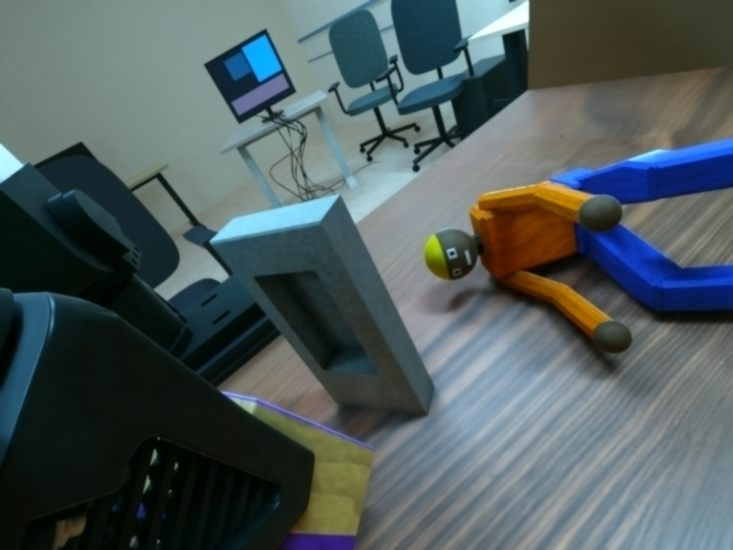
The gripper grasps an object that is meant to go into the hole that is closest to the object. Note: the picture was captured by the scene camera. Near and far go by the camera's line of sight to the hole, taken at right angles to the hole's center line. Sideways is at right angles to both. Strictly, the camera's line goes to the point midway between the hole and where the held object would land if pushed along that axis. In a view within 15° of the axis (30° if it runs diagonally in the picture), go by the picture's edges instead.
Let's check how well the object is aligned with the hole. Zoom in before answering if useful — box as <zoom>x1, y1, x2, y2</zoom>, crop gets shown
<zoom>50, 100, 500, 550</zoom>
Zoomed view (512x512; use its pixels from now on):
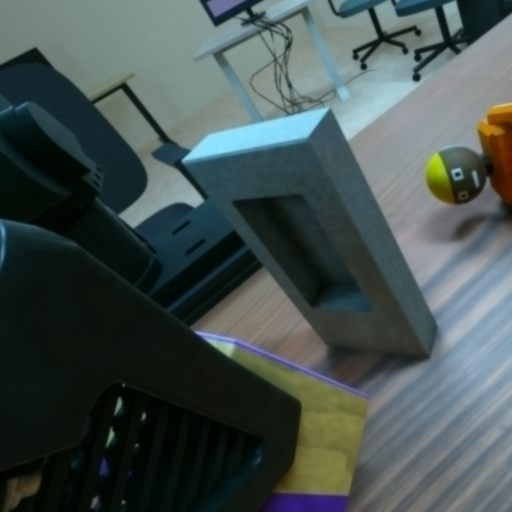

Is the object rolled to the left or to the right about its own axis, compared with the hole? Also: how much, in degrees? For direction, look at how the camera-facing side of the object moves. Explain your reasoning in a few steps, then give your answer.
Across its leading end, its midline runs from (237, 355) to (318, 373)
Matched to the hole, that would run from (237, 354) to (318, 373)
So it's rolled about 0°
Final answer: 0°

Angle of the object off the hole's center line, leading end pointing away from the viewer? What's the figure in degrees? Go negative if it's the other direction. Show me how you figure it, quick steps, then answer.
If it were straight, the object would be seen about 73° from end-on
It's seen about 86° from end-on
Its rear end leans 86 - 73 = 13° away from the viewer, so its leading end points toward the viewer
Final answer: -13

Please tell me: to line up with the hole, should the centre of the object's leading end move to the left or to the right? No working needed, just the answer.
left

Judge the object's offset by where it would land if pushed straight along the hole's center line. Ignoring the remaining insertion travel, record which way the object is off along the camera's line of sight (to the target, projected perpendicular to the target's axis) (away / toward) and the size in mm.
Toward, 14.2 mm

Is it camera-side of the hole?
Yes.

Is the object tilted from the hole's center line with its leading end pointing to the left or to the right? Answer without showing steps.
left

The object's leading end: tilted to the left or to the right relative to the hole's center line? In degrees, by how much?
left, 9°

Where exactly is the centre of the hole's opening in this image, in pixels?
(307, 260)

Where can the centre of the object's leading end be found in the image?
(275, 363)

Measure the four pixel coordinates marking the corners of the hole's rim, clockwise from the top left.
(230, 200), (301, 193), (375, 312), (311, 307)

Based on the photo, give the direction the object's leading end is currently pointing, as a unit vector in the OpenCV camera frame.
[0.25, -0.85, 0.47]

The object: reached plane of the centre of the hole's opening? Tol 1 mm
no

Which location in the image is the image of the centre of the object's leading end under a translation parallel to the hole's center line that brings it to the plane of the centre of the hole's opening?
(332, 250)
